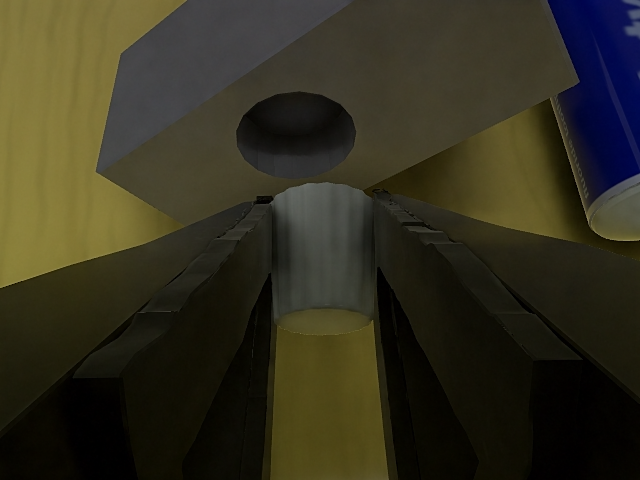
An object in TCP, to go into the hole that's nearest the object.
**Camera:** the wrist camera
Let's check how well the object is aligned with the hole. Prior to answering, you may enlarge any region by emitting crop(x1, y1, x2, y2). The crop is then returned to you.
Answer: crop(160, 30, 500, 370)
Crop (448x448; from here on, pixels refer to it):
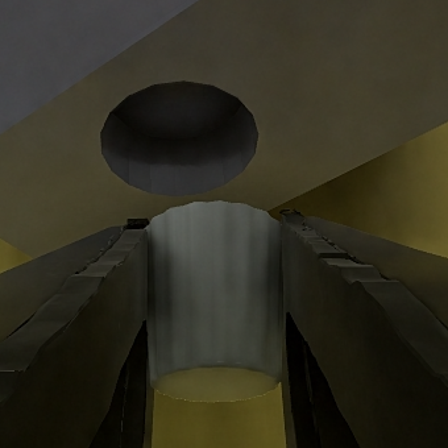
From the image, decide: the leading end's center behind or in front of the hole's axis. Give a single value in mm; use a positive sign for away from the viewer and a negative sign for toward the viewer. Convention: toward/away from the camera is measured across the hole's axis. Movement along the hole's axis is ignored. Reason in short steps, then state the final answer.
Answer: Leading end at (213, 234), hole at (179, 143)
Gap along the axis ≈ 13.8 mm
Pushed straight in, it lands at (205, 153)
Its miss has a component of 12.0 px away from the viewer
Scale that way ≈ 5.41 px/mm
Offset = 12.0 / 5.41 = 2.2 mm
Answer: 2.2
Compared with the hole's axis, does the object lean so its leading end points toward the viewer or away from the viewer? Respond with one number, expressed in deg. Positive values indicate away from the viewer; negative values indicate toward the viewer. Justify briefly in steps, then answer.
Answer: If it were straight, the object would be seen about 52° from end-on
It's seen about 62° from end-on
Its tail end leans 62 - 52 = 10° away from the viewer, so its leading end points toward the viewer
Answer: -10
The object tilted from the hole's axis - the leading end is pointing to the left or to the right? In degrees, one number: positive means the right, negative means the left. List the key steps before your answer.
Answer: Leading end at (213, 234)
10 mm back along its center line: (214, 309)
If it were straight, that would be at (219, 302)
The difference has a component of 5.8 px to the left
At about 8.6 px/mm, that's 5.8 / 8.6 = 0.7 mm
Its tail end leans asin(0.7 / 10) = 4° that way, so its leading end points to the right
Answer: 4
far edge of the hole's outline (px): (185, 196)
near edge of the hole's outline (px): (173, 81)
